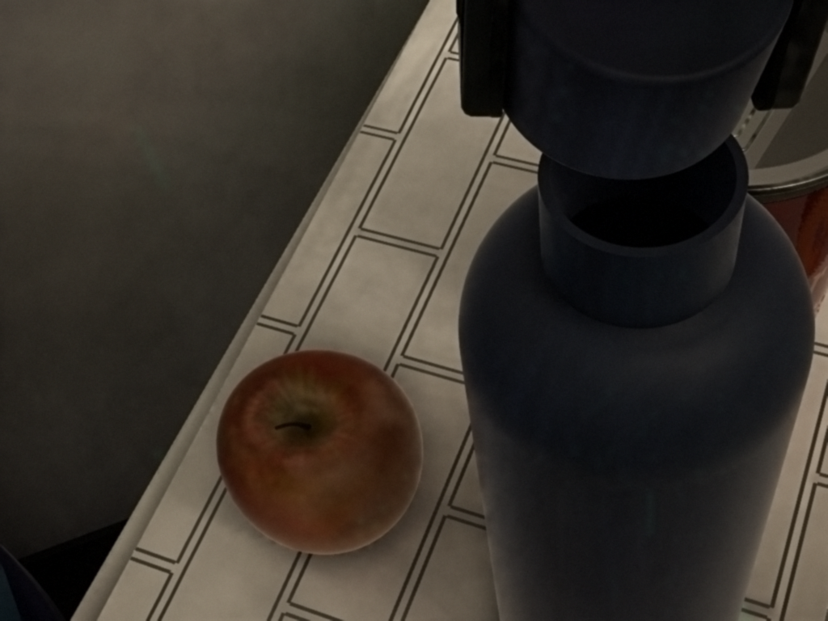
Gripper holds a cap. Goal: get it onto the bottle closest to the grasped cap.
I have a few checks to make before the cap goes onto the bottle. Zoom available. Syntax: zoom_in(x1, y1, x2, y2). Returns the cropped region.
zoom_in(408, 0, 828, 420)
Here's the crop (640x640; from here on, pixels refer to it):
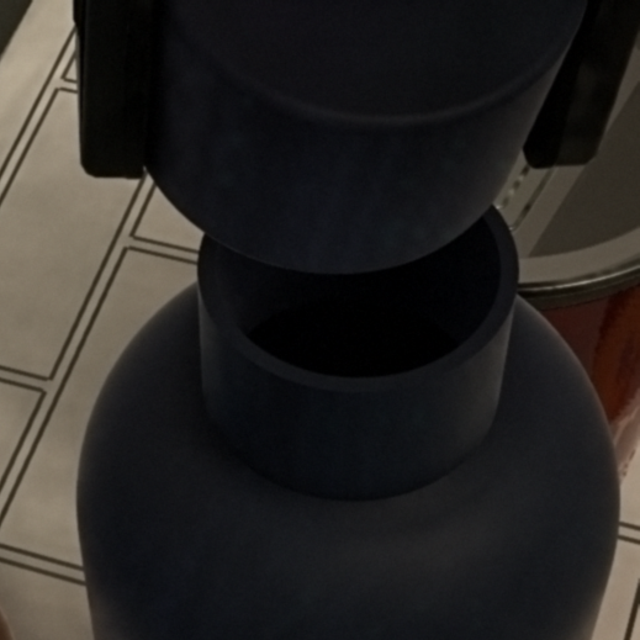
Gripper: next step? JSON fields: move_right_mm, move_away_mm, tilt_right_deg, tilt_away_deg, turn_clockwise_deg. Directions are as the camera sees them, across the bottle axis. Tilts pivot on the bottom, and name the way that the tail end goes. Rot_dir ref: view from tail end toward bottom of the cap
{"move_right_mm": 4.6, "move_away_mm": -4.3, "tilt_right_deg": -8, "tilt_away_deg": 10, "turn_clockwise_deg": 0}
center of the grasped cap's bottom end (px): [321, 104]
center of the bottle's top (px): [356, 264]
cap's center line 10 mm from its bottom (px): [337, 49]
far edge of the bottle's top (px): [360, 146]
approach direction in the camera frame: [0.11, 0.56, 0.82]
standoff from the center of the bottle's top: 21.2 mm
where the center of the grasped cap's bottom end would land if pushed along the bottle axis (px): [317, 234]
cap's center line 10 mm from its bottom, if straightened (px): [324, 35]
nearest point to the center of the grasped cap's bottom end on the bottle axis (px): [364, 135]
